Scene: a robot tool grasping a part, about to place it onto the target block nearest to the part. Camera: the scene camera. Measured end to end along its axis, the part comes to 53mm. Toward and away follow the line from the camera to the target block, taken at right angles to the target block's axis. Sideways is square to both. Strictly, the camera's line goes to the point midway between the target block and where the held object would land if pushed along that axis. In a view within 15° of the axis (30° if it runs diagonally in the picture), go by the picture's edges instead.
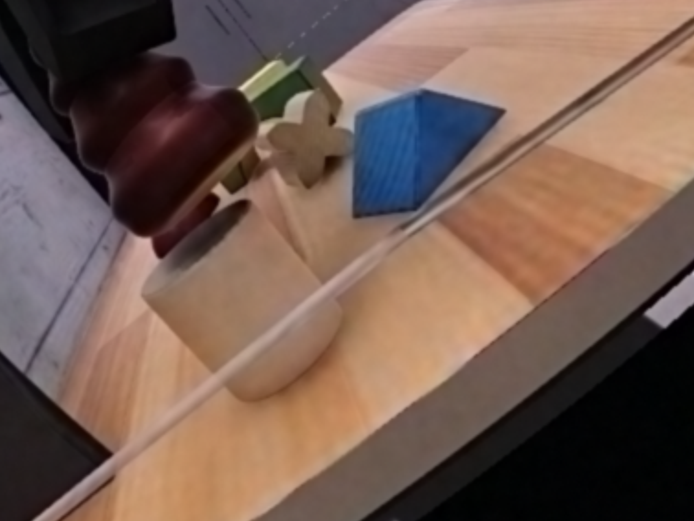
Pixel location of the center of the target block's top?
(193, 244)

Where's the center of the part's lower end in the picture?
(208, 185)

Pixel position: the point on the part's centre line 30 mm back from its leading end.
(99, 77)

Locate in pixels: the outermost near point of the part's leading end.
(204, 178)

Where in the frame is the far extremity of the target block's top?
(186, 234)

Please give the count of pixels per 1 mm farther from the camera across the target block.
1.0

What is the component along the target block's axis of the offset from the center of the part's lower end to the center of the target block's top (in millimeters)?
7.3 mm

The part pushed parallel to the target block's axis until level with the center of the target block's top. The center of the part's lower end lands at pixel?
(233, 215)

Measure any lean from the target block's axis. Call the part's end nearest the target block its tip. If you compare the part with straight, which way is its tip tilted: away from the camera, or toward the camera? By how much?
Toward the camera, 13.1 degrees

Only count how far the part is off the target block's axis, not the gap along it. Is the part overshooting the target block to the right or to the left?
right

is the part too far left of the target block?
no

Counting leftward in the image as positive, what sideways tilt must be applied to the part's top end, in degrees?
-4.9°

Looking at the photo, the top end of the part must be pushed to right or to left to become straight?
right
